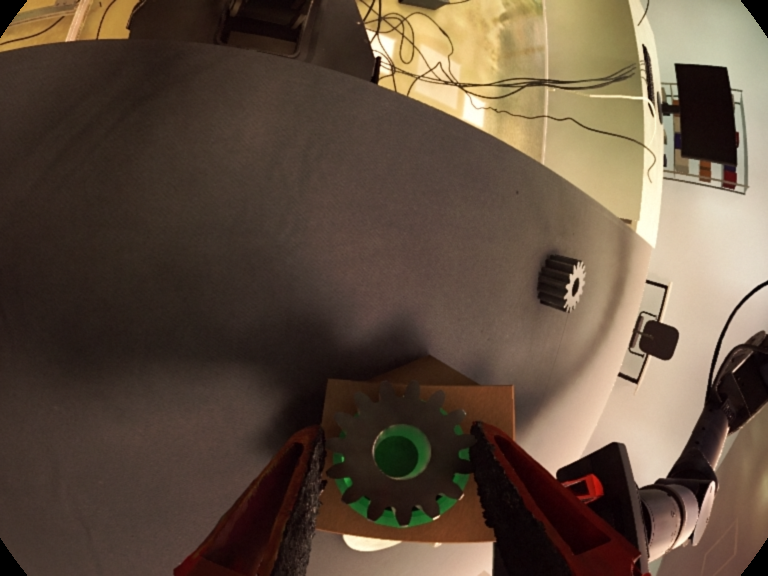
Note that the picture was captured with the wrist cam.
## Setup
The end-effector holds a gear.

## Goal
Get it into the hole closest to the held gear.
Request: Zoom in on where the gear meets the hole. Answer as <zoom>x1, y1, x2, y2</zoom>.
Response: <zoom>290, 320, 510, 540</zoom>
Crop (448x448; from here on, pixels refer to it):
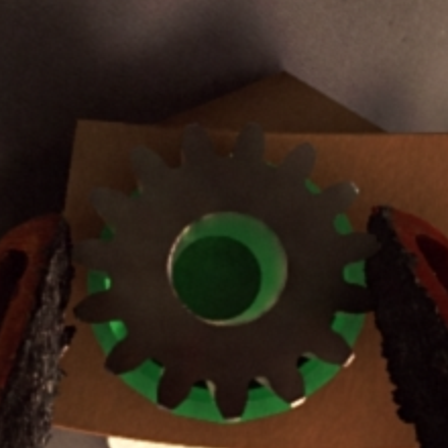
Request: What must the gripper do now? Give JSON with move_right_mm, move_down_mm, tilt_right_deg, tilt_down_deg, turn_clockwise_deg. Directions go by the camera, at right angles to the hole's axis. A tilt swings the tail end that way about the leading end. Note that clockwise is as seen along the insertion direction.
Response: {"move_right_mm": 1.1, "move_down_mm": 2.0, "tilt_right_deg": -8, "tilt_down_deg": 2, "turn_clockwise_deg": 0}
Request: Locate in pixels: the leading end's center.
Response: (216, 278)
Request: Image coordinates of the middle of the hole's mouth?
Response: (225, 289)
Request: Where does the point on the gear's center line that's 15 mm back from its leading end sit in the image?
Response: (222, 273)
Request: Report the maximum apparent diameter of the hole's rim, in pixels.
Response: 242
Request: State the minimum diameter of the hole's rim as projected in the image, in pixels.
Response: 230
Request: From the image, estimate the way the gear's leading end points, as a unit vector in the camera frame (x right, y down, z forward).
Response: [-0.02, 0.55, 0.83]
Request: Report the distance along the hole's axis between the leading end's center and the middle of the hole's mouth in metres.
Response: Unclear when looking along the axis: roughly 0.0040 to 0.0170 m. A look from the side would settle it.
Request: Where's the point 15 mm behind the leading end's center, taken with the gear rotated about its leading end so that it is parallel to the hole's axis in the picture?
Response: (209, 276)
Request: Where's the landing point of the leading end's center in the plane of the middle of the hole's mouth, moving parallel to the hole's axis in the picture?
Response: (219, 279)
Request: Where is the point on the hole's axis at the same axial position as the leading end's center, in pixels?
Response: (223, 289)
